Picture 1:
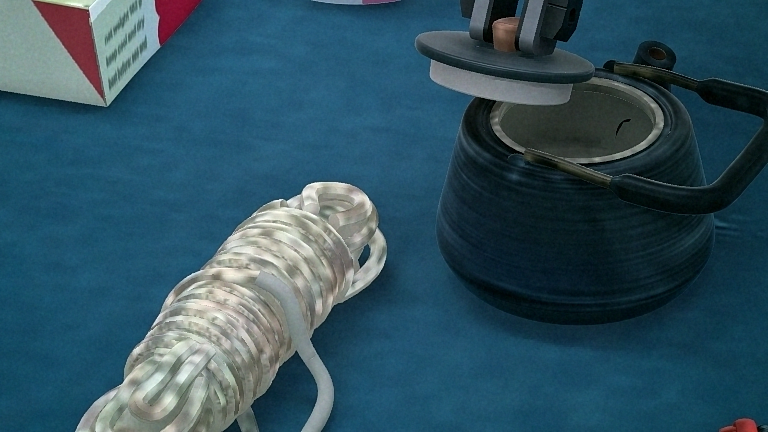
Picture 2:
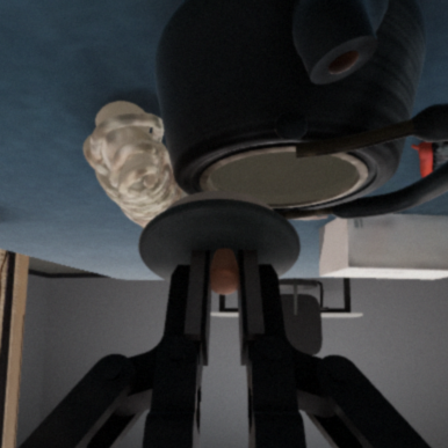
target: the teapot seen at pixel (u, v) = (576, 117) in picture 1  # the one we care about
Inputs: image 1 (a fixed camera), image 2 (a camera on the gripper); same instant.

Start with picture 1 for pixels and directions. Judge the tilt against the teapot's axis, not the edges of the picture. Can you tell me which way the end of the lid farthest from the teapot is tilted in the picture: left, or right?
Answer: Right
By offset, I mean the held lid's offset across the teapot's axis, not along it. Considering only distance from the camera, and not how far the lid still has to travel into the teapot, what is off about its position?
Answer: It is too close to the camera
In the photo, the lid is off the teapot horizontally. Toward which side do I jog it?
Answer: The right side
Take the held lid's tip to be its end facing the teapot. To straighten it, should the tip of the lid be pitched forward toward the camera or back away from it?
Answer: The tip should be pitched back away from the camera.
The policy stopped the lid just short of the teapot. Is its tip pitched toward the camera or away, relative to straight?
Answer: Its tip is pitched toward the camera.
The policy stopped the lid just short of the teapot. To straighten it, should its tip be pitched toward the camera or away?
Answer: Its tip should be pitched away from the camera.
